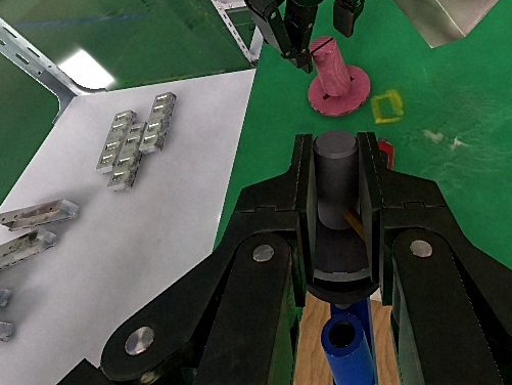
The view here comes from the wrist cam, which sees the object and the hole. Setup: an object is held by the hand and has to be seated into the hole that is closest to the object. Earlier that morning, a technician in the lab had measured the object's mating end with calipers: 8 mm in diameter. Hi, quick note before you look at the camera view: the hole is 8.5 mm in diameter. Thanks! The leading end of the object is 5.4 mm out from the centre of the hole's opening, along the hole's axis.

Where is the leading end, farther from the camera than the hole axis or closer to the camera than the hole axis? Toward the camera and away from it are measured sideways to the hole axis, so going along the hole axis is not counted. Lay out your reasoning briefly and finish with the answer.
Leading end at (342, 300), hole at (341, 333)
Gap along the axis ≈ 5.4 mm
Pushed straight in, it lands at (345, 309)
Its miss has a component of 20.7 px farther from the camera
Scale that way ≈ 2.4 px/mm
Offset = 20.7 / 2.4 = 8.6 mm
Answer: Farther
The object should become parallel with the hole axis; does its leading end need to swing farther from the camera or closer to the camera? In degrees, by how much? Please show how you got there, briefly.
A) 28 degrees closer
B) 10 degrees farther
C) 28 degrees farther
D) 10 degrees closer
Leading end at (342, 300)
50 mm back along its center line: (338, 210)
If it were straight, that would be at (310, 202)
The difference has a component of 15.3 px closer to the camera
At about 1.85 px/mm, that's 15.3 / 1.85 = 8.3 mm
Its back end leans asin(8.3 / 50) = 10° that way, so its leading end points farther from the camera
Answer: D
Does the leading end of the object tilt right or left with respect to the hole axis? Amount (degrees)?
9 degrees left
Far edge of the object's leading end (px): (339, 290)
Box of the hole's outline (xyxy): [331, 322, 353, 345]
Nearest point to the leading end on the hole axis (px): (338, 324)
